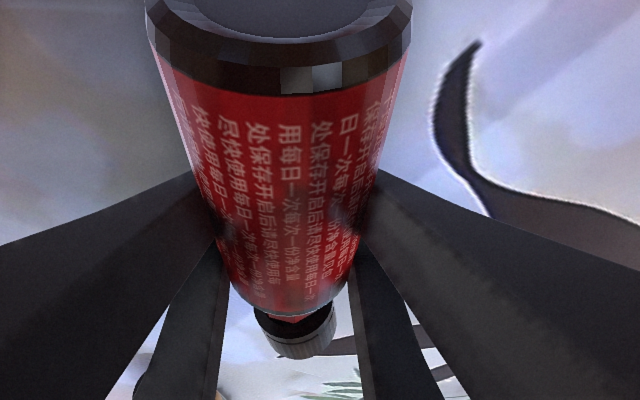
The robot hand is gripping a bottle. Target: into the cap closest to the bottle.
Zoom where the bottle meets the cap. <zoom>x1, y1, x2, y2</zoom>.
<zoom>170, 150, 420, 400</zoom>
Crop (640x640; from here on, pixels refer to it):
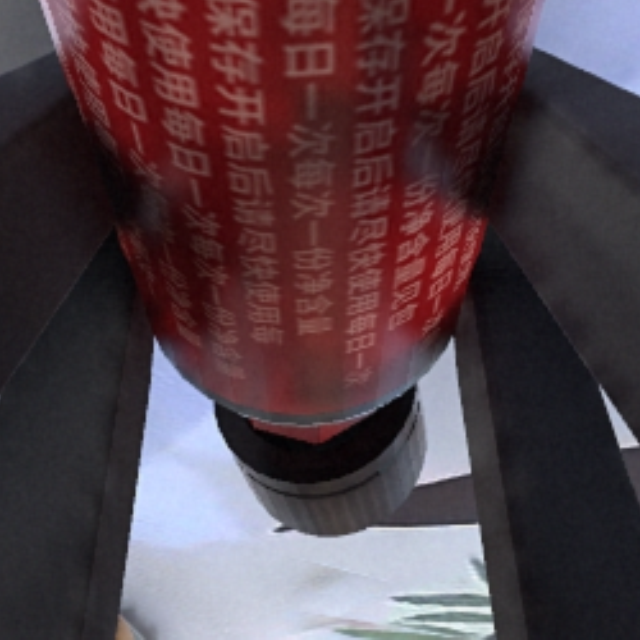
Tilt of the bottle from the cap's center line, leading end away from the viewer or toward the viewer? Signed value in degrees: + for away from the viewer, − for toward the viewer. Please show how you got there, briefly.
If it were straight, the bottle would be seen about 30° from end-on
It's seen about 23° from end-on
Its tail end leans 30 - 23 = 7° toward the viewer, so its leading end points away from the viewer
=> +7
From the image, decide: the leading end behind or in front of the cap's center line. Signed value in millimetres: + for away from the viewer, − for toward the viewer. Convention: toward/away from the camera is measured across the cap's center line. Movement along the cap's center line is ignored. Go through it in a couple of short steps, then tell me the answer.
Leading end at (308, 362), cap at (312, 375)
Gap along the axis ≈ 3.3 mm
Pushed straight in, it lands at (314, 378)
Its miss has a component of 3.5 px toward the viewer
Scale that way ≈ 9.37 px/mm
Offset = 3.5 / 9.37 = 0.4 mm
=> -0.4
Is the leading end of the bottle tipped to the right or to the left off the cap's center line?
Left
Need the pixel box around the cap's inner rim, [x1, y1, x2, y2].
[234, 307, 390, 451]
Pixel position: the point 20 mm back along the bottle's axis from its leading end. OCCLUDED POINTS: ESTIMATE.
(306, 254)
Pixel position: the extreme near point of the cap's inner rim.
(336, 446)
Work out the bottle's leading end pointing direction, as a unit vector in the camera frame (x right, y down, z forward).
[-0.05, 0.60, 0.80]
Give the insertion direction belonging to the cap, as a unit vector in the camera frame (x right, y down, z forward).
[0.11, 0.67, 0.74]
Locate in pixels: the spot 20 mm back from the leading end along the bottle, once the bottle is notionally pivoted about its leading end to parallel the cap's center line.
(266, 235)
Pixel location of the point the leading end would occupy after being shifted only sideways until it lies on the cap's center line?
(306, 359)
